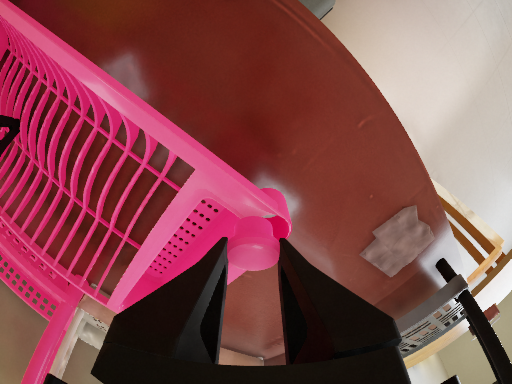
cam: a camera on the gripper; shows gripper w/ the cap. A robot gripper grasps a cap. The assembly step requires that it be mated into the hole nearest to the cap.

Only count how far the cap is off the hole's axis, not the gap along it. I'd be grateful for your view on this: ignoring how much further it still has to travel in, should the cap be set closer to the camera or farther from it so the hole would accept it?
farther

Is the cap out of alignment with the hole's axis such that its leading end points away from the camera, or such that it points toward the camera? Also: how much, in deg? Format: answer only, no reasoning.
Toward, 13°

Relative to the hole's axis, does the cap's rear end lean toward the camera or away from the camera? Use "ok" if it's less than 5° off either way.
Away

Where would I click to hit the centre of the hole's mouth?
(270,230)

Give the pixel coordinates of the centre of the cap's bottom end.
(253,228)

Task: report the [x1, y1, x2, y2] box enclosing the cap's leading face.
[234, 215, 272, 240]

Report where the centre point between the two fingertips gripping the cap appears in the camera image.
(253,246)

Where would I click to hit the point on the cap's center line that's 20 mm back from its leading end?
(253,258)

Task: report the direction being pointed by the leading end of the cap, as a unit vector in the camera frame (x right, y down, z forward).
[-0.01, -0.66, 0.76]

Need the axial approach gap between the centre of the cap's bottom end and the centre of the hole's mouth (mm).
7.0 mm

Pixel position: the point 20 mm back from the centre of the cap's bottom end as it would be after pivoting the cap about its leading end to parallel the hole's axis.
(253,252)

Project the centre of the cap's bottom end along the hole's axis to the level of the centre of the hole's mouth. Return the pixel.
(253,221)

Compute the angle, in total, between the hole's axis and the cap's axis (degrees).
13°
